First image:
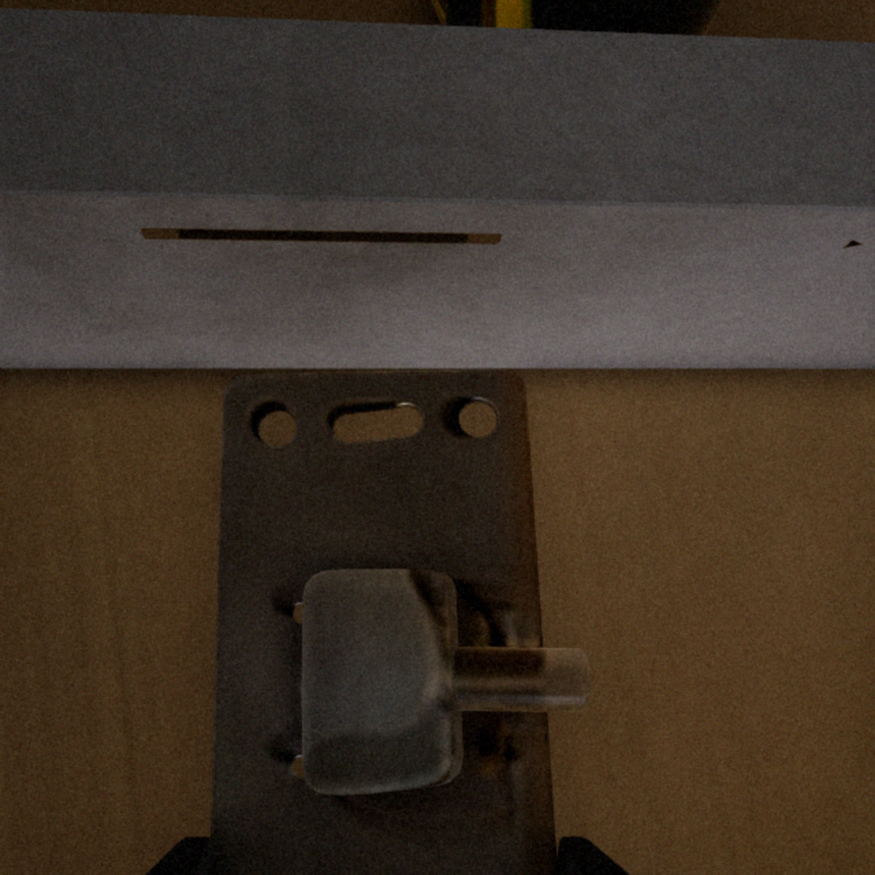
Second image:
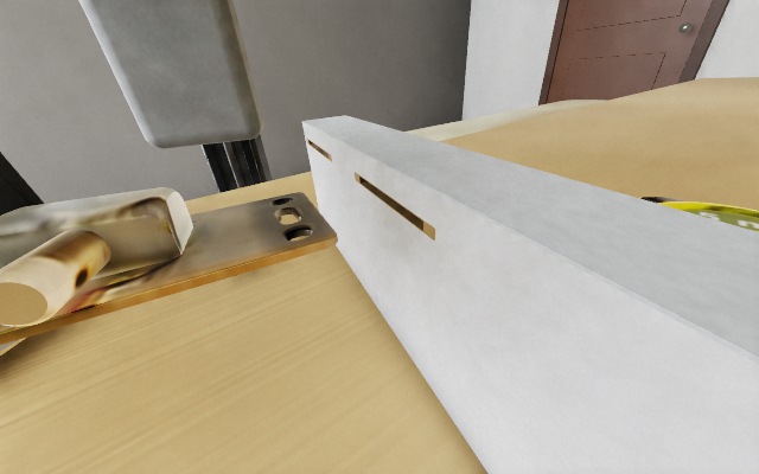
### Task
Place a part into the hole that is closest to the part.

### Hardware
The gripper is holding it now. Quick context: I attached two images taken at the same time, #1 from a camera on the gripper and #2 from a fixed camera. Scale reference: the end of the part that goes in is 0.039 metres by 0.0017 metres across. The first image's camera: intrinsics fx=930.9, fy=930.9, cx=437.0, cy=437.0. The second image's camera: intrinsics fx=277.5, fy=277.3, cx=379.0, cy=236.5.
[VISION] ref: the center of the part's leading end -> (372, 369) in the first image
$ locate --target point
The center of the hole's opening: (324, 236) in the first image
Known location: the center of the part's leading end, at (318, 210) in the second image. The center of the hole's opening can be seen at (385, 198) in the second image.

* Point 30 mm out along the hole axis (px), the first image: (325, 445)
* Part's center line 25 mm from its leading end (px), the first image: (377, 562)
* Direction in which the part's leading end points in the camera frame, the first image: [-0.04, -0.97, 0.26]
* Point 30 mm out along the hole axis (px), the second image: (280, 224)
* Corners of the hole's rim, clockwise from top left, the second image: (359, 175), (423, 221), (423, 231), (360, 183)
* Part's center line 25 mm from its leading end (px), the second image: (202, 238)
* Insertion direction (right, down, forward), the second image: [0.90, -0.27, 0.34]
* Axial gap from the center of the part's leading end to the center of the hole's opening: 21 mm
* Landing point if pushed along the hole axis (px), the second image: (394, 192)
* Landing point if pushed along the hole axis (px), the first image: (370, 223)
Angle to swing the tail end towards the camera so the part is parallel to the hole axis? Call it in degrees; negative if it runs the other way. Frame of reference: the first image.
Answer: -0.3
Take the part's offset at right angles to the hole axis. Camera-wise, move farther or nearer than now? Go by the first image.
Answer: Farther
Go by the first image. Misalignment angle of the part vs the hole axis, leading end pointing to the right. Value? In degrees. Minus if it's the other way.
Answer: -0.2
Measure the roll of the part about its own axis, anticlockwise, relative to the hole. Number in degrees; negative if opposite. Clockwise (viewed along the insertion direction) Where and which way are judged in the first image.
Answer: 5.9
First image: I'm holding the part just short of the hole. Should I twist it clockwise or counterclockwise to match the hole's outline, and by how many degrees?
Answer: Clockwise, 5.9 degrees.
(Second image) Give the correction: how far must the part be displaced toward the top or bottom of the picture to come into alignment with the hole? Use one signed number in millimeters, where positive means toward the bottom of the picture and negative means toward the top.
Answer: +1 mm
